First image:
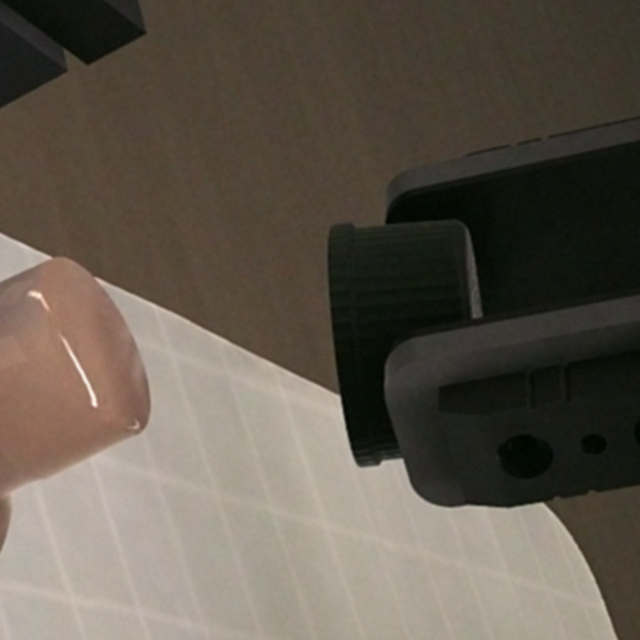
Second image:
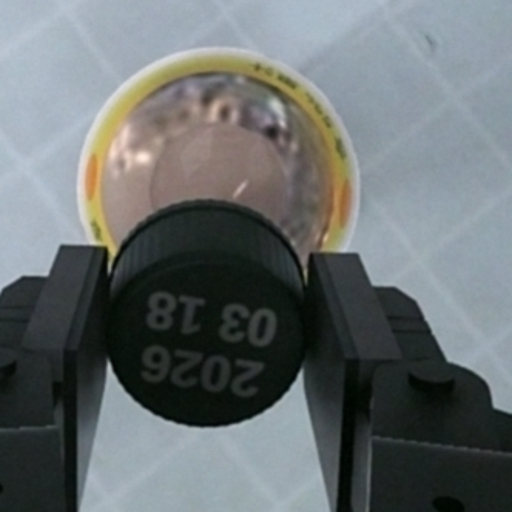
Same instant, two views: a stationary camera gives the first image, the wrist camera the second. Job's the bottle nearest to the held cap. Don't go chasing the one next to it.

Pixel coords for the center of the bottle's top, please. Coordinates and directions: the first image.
[96, 345]
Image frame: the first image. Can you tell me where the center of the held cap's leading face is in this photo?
[345, 346]
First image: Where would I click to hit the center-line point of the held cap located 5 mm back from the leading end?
[385, 341]
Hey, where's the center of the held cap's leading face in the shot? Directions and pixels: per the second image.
[206, 288]
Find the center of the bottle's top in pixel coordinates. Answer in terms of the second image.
[218, 190]
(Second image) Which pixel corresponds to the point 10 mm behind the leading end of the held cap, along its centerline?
[206, 321]
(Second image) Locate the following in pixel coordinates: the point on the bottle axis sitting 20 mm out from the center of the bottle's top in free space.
[219, 191]
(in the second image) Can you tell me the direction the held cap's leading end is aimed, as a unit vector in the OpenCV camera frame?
[0.04, -0.32, 0.95]
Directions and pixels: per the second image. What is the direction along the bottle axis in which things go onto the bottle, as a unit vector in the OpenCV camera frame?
[0.04, 0.07, 1.00]
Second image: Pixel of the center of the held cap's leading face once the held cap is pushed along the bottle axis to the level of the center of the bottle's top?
[207, 273]
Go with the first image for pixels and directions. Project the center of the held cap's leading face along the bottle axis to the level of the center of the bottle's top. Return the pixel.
[160, 434]
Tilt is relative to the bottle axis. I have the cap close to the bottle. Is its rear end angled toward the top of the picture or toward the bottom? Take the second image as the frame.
Bottom
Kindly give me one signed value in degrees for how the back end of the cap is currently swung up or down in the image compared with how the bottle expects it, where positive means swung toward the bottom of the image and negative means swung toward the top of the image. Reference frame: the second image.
+23°
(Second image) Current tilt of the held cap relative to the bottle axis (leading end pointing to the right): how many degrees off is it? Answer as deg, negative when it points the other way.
0
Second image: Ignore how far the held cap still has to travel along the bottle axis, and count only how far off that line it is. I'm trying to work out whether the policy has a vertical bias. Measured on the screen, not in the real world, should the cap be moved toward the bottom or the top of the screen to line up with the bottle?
Top
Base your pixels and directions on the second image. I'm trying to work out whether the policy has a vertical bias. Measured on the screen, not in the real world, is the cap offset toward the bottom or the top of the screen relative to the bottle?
Bottom
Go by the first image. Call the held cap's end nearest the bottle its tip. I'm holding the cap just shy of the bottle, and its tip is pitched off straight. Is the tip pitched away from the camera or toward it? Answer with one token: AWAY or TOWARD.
TOWARD
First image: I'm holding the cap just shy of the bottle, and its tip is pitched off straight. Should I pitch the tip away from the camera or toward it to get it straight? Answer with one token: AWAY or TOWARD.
AWAY
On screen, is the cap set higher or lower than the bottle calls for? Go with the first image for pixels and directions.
lower
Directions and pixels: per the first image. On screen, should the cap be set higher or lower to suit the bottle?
higher
